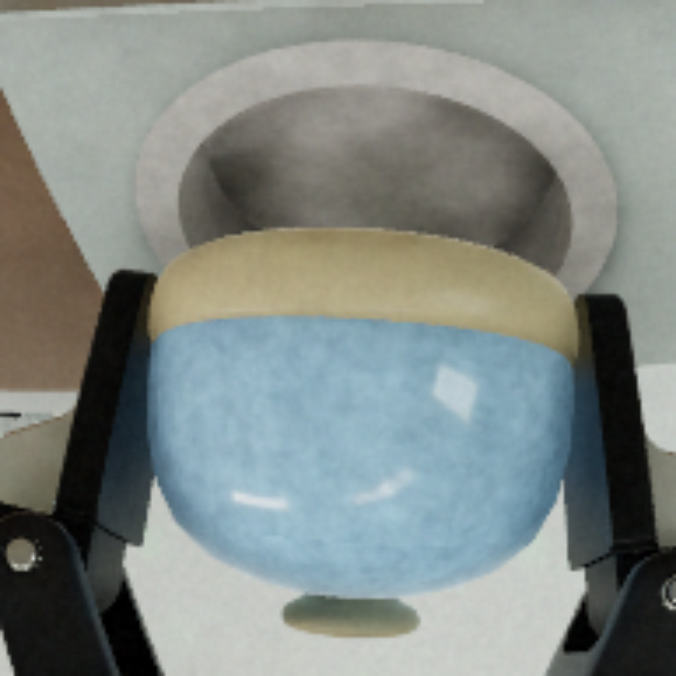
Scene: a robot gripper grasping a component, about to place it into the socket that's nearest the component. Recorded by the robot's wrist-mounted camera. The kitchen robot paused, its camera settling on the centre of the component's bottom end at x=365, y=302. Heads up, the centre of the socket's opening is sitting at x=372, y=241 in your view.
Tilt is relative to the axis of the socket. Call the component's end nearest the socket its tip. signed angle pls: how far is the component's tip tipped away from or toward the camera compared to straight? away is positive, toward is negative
-17°
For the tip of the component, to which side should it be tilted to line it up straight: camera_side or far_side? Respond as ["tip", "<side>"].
["tip", "far_side"]
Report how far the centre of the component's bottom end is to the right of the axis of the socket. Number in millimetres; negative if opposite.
-0.4
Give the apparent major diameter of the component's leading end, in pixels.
403
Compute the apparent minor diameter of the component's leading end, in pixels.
127
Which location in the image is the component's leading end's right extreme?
x=561, y=308
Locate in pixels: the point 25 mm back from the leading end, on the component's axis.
x=357, y=460
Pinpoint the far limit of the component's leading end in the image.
x=359, y=349
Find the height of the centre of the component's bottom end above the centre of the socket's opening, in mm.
12.5
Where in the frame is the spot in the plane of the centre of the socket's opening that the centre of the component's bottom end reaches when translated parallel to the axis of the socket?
x=370, y=242
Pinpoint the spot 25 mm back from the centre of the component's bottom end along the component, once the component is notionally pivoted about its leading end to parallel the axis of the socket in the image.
x=353, y=447
